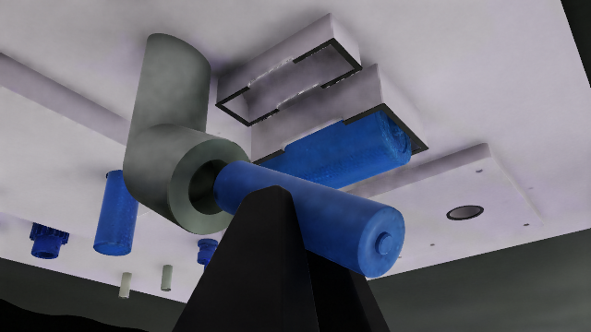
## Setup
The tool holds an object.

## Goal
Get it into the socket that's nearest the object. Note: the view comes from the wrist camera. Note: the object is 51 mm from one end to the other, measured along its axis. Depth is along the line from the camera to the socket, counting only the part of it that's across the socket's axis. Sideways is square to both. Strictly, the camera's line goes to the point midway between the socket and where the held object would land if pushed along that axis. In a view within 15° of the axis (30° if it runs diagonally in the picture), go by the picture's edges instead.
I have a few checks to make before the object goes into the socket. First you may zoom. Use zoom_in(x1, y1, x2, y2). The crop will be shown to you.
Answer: zoom_in(130, 30, 390, 290)
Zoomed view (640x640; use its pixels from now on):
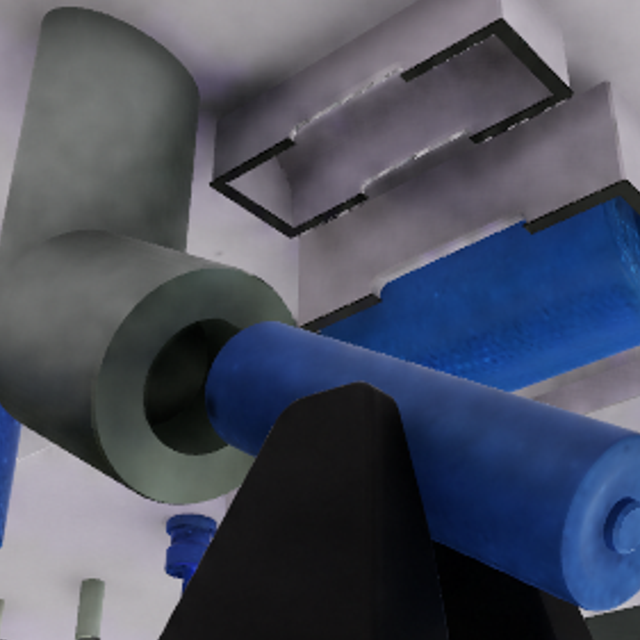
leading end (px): [259, 385]
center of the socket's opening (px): [206, 387]
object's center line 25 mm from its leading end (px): [410, 442]
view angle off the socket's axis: 36°
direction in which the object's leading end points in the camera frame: [-0.66, -0.18, 0.73]
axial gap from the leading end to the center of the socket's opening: 6.1 mm
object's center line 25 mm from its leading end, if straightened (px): [412, 447]
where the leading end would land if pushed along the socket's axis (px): [228, 372]
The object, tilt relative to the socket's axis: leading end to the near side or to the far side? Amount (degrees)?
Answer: 1° to the far side
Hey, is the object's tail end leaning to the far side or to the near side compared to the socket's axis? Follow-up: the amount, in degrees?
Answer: 1° to the near side
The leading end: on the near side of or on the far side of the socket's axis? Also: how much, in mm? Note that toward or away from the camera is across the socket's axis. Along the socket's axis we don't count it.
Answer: 1.9 mm to the far side
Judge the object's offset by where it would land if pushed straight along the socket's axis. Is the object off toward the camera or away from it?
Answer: away
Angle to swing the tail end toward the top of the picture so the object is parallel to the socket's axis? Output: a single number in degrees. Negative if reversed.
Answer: -1
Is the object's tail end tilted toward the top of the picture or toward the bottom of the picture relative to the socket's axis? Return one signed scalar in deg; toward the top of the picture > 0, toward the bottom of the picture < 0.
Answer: 1
